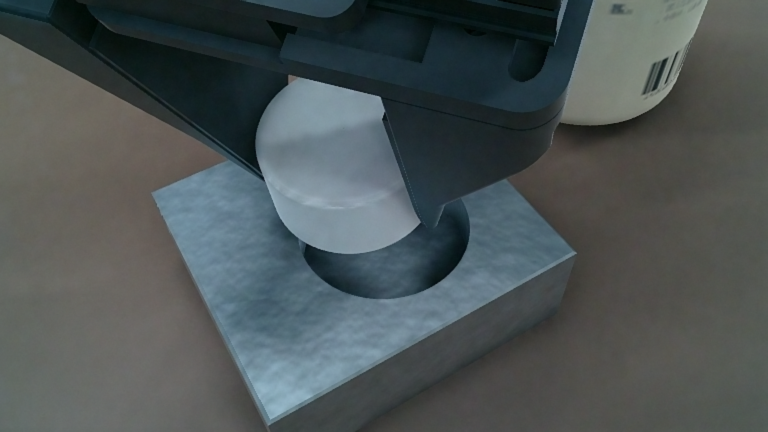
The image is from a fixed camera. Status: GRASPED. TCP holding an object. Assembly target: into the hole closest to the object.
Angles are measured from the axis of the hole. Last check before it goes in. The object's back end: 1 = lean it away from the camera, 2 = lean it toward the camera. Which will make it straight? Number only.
1
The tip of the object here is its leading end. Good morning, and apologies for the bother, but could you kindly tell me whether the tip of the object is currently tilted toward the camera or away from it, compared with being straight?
Away
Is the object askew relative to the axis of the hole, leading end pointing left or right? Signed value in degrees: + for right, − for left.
3
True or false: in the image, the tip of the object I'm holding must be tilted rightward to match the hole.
False
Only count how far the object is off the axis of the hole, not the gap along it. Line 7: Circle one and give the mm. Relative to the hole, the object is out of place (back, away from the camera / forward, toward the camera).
Back, away from the camera, 7 mm
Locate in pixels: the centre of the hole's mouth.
[383, 225]
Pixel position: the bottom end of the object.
[354, 180]
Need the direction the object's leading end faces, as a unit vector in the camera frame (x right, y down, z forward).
[0.08, 0.50, 0.86]
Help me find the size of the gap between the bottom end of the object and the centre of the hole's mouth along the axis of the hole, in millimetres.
9 mm
